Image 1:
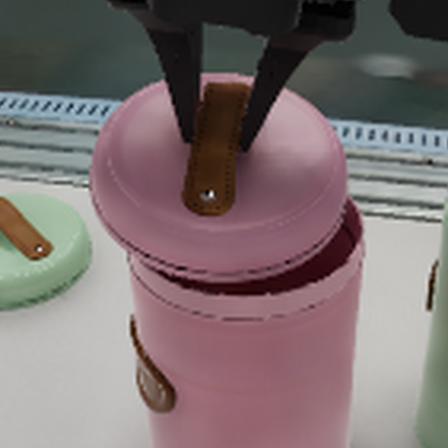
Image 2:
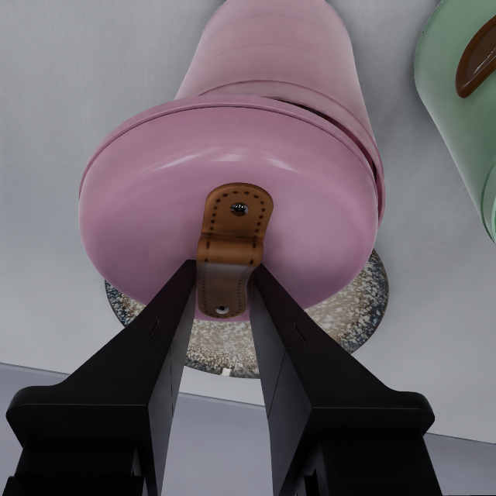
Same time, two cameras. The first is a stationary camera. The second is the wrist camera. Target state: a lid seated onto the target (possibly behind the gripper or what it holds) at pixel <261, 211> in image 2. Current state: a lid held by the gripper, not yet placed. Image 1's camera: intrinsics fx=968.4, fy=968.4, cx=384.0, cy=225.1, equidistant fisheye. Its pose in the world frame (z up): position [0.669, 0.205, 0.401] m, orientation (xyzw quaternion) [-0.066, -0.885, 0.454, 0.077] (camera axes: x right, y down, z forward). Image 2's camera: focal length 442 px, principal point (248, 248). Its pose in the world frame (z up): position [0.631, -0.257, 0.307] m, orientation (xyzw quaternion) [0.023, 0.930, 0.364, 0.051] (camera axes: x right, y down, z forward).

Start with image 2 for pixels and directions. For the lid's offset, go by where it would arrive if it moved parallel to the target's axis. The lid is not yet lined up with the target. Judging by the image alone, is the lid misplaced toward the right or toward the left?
Toward the left
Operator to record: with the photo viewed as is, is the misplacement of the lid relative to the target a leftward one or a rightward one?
Leftward
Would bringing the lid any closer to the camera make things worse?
Yes
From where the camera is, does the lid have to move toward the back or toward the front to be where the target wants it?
back
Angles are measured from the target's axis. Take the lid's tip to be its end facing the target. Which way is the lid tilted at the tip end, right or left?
Left
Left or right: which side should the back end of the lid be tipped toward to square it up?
Left
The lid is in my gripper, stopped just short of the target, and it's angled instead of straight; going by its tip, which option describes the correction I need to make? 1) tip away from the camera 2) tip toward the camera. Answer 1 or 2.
1
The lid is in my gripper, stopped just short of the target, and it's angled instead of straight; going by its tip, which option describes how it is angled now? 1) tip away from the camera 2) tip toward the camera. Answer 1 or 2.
2
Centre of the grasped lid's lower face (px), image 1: (218, 182)
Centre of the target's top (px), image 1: (245, 221)
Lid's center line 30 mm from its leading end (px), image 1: (223, 130)
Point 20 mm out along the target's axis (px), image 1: (245, 182)
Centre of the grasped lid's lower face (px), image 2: (230, 216)
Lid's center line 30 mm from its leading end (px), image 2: (229, 281)
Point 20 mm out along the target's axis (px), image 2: (258, 242)
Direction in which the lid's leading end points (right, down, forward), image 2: [-0.01, -0.81, 0.58]
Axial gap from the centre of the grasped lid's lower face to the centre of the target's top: 14.7 mm
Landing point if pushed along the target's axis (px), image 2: (234, 194)
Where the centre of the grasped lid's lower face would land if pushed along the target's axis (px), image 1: (219, 210)
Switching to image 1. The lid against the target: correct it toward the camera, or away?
toward the camera
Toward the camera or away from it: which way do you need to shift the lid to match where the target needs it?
Toward
